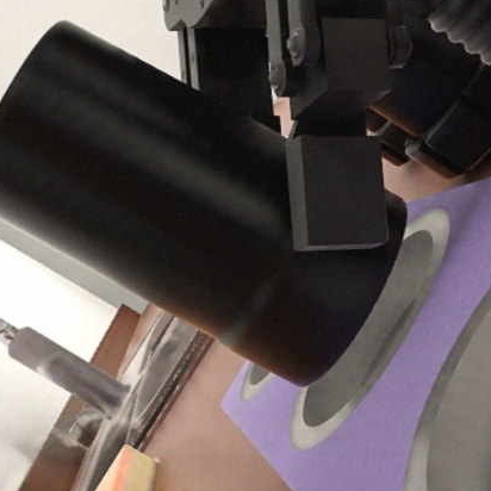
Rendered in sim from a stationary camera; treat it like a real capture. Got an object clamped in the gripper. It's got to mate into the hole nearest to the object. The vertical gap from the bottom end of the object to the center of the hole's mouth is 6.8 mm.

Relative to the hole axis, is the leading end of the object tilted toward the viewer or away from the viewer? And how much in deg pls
2° away
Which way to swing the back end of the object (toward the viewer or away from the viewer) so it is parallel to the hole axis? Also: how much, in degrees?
2° away
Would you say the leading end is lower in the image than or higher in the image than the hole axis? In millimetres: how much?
4.3 mm higher
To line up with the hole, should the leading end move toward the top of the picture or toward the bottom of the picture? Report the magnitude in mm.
4.3 mm down
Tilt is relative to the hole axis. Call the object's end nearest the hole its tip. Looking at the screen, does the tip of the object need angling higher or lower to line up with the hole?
Lower
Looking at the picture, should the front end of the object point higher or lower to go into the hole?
lower
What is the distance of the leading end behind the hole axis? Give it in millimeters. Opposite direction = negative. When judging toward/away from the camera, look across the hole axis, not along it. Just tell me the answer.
-1.5
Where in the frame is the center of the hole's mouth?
(364, 326)
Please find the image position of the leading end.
(349, 292)
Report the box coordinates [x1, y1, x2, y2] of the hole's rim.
[303, 230, 432, 426]
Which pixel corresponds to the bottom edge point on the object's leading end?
(298, 386)
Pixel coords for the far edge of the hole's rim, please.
(344, 312)
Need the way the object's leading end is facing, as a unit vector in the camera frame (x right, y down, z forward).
[0.87, 0.48, 0.11]
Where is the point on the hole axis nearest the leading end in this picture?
(337, 309)
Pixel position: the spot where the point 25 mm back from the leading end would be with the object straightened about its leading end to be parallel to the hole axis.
(244, 226)
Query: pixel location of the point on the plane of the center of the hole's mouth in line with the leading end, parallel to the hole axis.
(377, 309)
